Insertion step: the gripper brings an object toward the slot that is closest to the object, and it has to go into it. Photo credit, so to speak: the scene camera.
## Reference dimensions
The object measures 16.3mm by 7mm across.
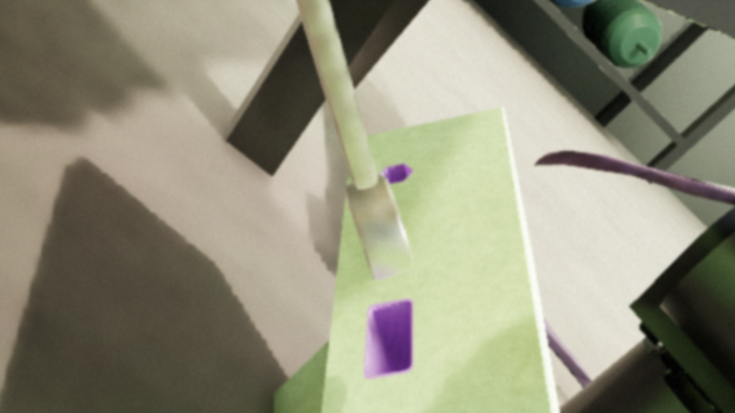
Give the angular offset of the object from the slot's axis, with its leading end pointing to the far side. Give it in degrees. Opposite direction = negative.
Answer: +2
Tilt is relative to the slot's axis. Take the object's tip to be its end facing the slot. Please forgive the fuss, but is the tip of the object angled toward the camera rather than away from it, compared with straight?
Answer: No
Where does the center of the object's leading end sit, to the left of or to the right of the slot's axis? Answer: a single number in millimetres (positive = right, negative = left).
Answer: +3.9
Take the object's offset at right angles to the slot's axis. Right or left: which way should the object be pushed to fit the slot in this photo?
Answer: It should be pushed to the left.
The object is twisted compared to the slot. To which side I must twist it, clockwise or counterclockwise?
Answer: Clockwise
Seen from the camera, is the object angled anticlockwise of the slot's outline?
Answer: Yes
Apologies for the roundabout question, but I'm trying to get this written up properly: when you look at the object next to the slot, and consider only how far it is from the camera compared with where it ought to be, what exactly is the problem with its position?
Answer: It's too far from the camera
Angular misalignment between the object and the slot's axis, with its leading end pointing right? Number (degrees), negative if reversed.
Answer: -1
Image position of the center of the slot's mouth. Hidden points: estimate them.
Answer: (389, 336)
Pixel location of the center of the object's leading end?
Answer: (390, 265)
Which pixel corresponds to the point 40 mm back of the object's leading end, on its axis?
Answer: (326, 49)
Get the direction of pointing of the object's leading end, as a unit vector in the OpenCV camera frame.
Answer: [0.22, 0.75, 0.62]
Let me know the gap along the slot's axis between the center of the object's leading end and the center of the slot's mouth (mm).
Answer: 10.2 mm
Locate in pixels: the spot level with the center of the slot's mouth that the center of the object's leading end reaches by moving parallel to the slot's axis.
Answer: (404, 310)
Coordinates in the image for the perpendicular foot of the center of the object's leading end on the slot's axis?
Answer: (373, 291)
